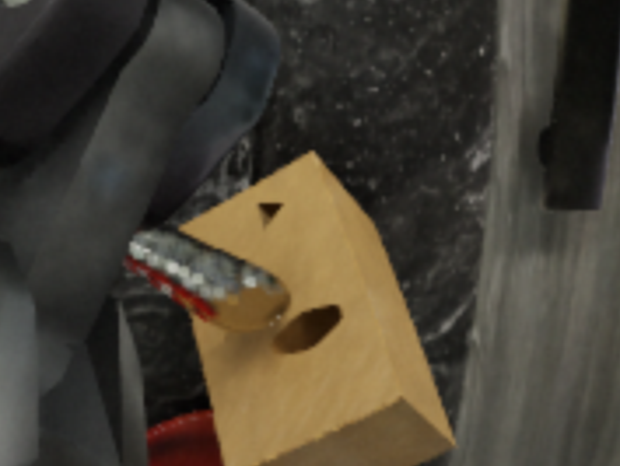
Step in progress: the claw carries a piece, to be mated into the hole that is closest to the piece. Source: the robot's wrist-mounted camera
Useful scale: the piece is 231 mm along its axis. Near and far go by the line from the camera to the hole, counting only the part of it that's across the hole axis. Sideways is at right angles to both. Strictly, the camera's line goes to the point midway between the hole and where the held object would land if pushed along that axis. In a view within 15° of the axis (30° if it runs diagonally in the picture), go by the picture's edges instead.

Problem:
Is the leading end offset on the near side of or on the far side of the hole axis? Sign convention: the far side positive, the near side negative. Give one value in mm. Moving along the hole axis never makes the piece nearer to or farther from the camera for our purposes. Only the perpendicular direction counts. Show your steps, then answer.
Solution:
Leading end at (273, 317), hole at (306, 330)
Gap along the axis ≈ 9.3 mm
Pushed straight in, it lands at (286, 328)
Its miss has a component of 17.0 px to the far side
Scale that way ≈ 2.91 px/mm
Offset = 17.0 / 2.91 = 5.8 mm
So: 5.8
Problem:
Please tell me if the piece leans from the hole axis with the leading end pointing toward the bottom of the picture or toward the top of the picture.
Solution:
up
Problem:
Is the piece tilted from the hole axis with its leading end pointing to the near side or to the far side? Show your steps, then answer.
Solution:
Leading end at (273, 317)
50 mm back along its center line: (170, 260)
If it were straight, that would be at (188, 246)
The difference has a component of 6.0 px to the far side
At about 3.12 px/mm, that's 6.0 / 3.12 = 1.9 mm
Its back end leans asin(1.9 / 50) = 2° that way, so its leading end points to the near side
So: near side
